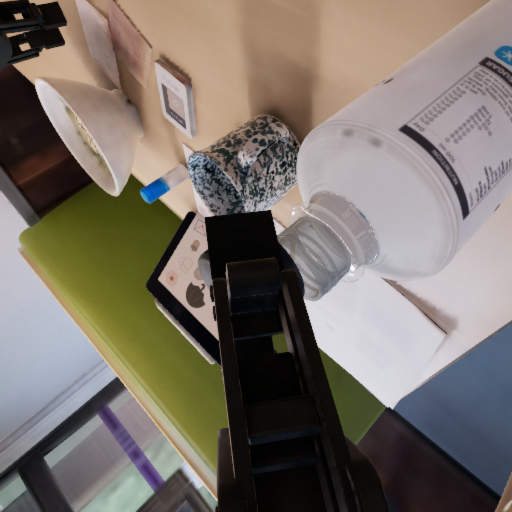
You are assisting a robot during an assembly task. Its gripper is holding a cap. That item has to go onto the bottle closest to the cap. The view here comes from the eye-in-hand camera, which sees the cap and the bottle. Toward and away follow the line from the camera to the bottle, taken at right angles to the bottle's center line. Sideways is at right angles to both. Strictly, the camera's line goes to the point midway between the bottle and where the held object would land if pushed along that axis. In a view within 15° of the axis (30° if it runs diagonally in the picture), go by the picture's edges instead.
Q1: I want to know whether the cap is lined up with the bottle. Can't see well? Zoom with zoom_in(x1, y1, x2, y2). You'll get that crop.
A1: zoom_in(210, 170, 410, 370)
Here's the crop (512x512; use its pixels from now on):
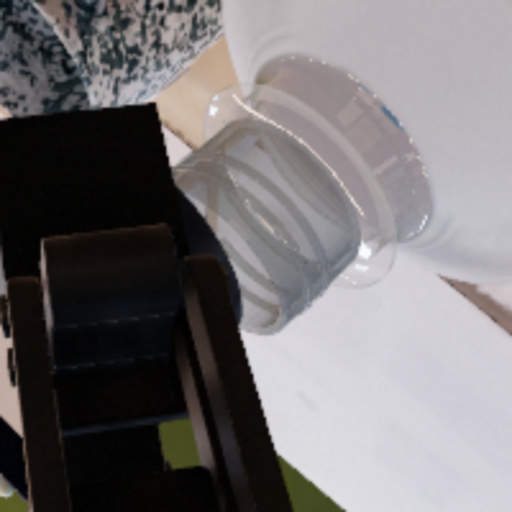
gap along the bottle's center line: 0.005 m

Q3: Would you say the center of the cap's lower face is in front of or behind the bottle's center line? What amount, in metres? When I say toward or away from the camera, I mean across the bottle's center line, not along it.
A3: in front, 0.003 m

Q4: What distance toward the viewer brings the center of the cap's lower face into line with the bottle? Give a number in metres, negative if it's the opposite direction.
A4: -0.003
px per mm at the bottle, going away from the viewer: 3.2
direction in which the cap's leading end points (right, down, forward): [0.72, -0.59, 0.37]
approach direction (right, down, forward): [0.71, -0.59, 0.37]
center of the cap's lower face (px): [152, 236]

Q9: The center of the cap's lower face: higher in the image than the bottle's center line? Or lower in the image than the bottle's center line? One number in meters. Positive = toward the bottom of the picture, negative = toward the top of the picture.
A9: -0.007

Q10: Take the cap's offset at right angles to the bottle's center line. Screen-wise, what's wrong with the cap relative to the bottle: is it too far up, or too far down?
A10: It's too far up on the screen.
